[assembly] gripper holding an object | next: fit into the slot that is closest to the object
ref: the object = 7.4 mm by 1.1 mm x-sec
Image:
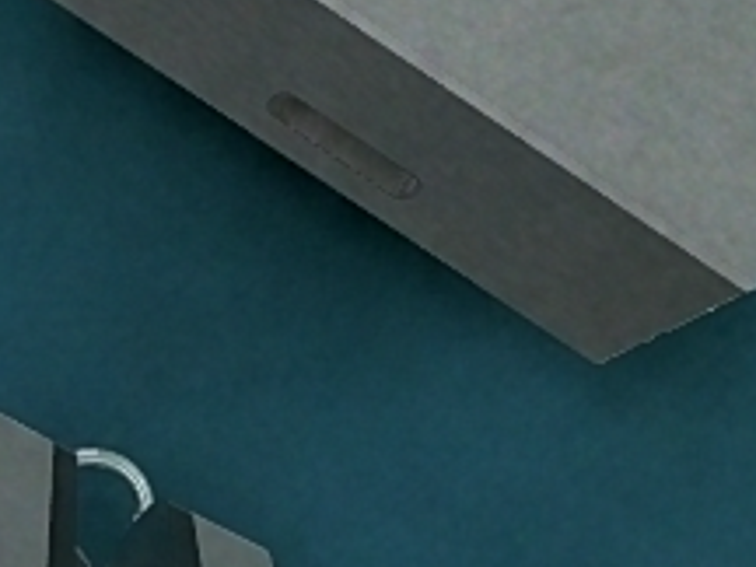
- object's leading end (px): (123, 456)
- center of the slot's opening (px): (344, 146)
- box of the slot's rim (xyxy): [274, 96, 414, 195]
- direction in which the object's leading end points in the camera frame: [0.51, -0.83, -0.22]
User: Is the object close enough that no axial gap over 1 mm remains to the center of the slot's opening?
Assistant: no
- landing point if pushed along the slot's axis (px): (319, 127)
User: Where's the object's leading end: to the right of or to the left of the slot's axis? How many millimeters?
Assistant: left, 1.9 mm
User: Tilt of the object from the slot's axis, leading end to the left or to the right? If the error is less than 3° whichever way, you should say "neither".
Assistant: neither
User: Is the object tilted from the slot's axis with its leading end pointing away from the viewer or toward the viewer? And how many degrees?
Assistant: toward, 26.9°
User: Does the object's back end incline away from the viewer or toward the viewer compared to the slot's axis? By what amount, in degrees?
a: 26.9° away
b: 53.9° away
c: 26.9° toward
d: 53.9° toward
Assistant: a
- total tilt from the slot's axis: 26.9°
